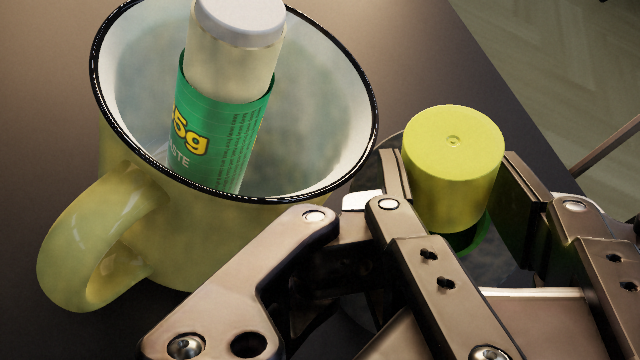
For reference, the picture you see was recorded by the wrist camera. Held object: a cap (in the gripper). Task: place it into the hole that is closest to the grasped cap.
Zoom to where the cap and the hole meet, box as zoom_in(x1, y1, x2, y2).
zoom_in(330, 80, 540, 290)
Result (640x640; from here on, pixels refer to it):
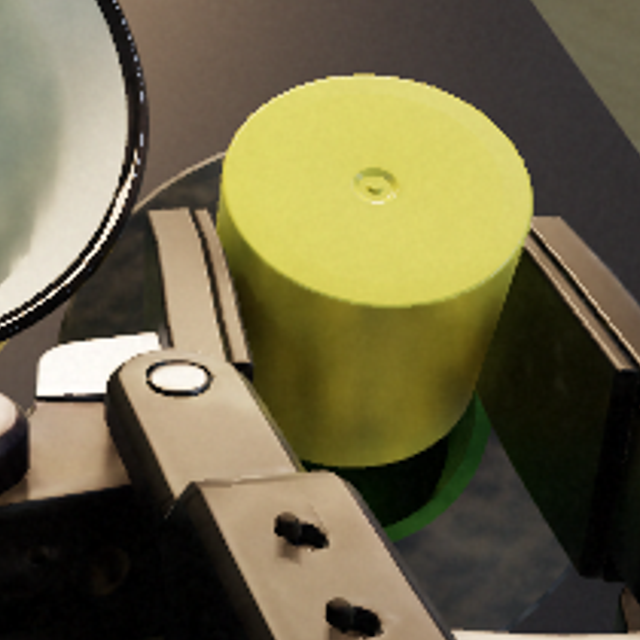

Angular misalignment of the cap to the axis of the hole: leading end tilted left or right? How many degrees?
2° left

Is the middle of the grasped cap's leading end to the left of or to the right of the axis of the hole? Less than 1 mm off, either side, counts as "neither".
neither

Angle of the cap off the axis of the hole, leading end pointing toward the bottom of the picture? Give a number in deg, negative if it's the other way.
20

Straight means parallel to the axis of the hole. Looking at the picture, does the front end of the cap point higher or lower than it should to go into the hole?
lower

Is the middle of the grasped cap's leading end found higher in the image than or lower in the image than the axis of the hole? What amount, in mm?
2.3 mm higher

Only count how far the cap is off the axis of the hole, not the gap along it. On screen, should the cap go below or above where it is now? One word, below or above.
below
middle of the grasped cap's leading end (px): (338, 351)
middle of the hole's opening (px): (330, 393)
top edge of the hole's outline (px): (321, 258)
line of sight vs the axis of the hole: 14°
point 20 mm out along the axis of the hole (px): (350, 351)
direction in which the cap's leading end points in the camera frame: [0.06, 0.58, 0.81]
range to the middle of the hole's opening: 19.3 cm
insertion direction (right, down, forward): [0.11, 0.28, 0.95]
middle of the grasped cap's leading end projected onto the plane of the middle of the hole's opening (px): (328, 374)
